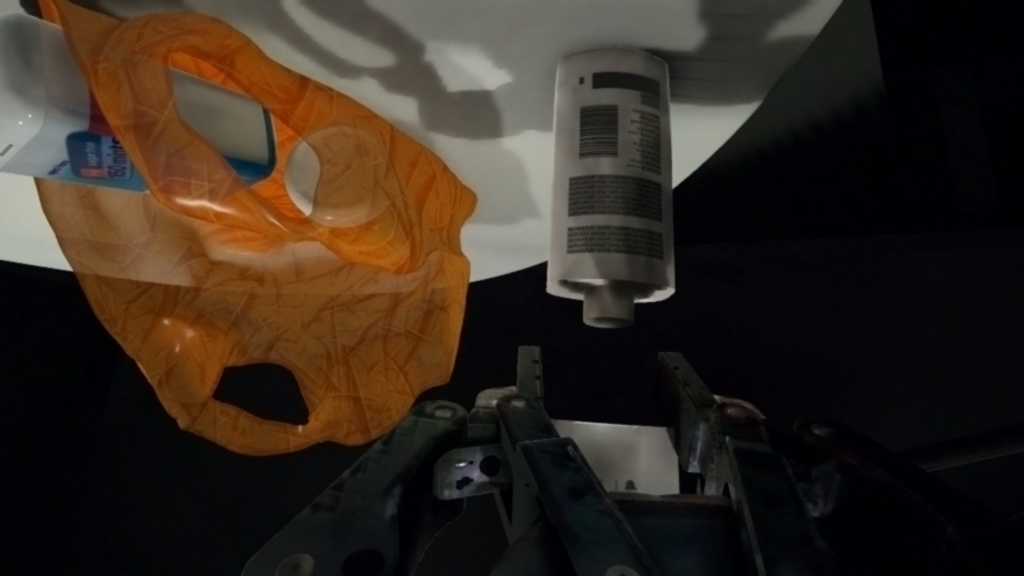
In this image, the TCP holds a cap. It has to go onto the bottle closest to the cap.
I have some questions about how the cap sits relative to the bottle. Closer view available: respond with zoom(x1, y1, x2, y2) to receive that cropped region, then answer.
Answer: zoom(450, 260, 730, 540)
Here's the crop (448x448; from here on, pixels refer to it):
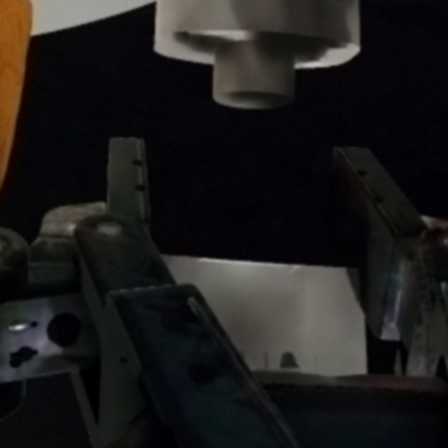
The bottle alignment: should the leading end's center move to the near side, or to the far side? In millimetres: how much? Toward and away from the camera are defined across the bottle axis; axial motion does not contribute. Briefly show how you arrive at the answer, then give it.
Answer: Leading end at (241, 260), bottle at (253, 100)
Gap along the axis ≈ 34.9 mm
Pushed straight on, it lands at (243, 90)
Its miss has a component of 9.4 px to the near side
Scale that way ≈ 1.0 px/mm
Offset = 9.4 / 1.0 = 9.4 mm
Answer: 9.4 mm to the far side
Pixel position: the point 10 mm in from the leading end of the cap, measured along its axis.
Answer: (240, 312)
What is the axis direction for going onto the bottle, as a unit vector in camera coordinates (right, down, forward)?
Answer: [0.06, -0.96, 0.27]
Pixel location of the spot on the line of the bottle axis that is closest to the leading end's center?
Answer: (252, 261)
